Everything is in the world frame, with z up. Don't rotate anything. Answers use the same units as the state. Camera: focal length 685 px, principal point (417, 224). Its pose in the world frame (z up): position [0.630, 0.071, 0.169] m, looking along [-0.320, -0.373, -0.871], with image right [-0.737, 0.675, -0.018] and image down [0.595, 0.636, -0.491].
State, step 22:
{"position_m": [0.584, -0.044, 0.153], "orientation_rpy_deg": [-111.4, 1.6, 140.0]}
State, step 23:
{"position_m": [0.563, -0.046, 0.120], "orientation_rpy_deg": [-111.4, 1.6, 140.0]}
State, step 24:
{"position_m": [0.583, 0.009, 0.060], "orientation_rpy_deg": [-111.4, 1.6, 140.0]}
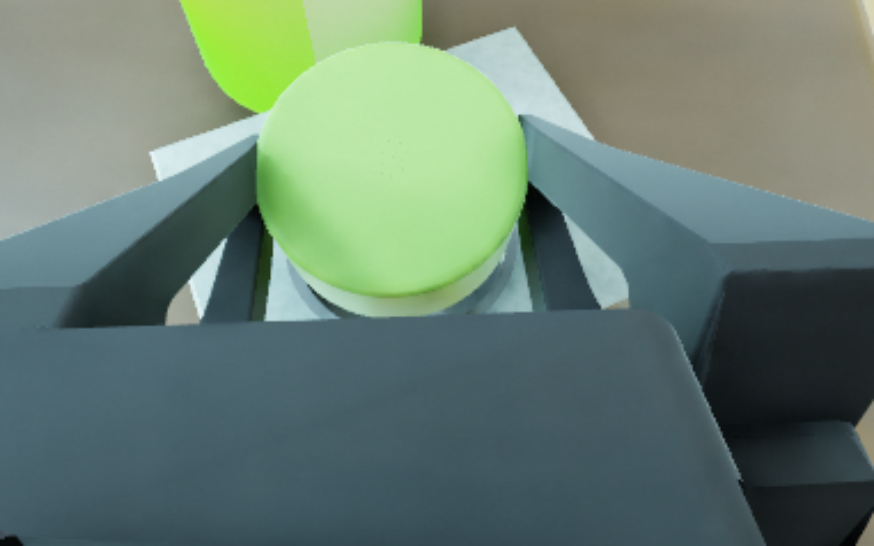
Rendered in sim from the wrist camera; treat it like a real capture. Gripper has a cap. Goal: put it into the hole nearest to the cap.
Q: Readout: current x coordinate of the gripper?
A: 0.583 m
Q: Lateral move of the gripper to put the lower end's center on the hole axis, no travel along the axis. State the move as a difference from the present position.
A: [-0.003, -0.003, 0.000]
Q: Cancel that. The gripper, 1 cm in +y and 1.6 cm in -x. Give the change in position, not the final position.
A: [-0.016, 0.010, 0.000]
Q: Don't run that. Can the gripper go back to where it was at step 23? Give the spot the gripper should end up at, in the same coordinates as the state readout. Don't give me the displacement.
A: [0.563, -0.046, 0.120]
